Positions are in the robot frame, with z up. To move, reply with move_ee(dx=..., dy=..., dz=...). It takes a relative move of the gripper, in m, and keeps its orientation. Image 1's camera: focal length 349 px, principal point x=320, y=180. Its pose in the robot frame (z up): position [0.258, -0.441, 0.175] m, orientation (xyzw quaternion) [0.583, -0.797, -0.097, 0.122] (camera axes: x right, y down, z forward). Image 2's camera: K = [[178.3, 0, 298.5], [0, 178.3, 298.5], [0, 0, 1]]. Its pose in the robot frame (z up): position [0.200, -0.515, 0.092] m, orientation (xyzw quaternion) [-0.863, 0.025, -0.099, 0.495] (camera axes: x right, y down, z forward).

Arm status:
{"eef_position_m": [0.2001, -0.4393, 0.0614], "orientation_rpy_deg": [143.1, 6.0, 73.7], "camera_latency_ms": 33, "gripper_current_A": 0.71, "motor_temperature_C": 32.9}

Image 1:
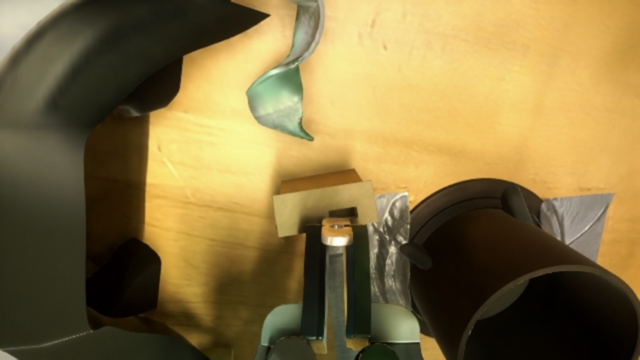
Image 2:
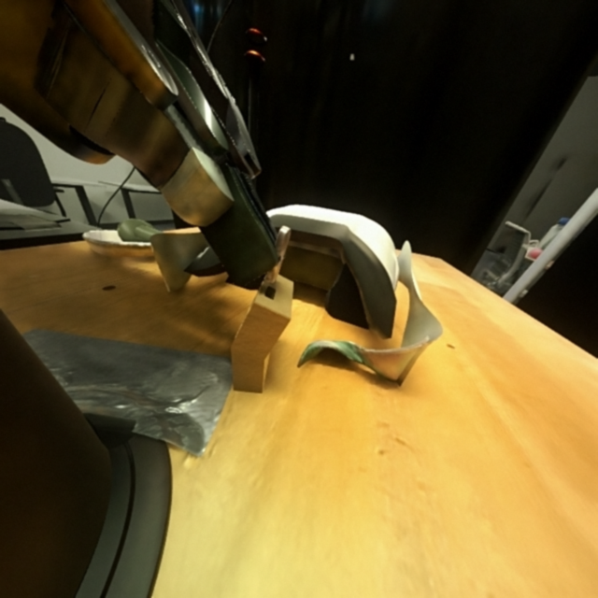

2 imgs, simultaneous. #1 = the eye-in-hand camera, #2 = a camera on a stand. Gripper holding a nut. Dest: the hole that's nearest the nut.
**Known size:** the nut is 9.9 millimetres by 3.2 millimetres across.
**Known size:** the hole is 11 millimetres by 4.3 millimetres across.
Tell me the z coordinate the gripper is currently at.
0.0614 m
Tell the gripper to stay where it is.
move_ee(dx=0.0000, dy=0.0000, dz=0.0000)
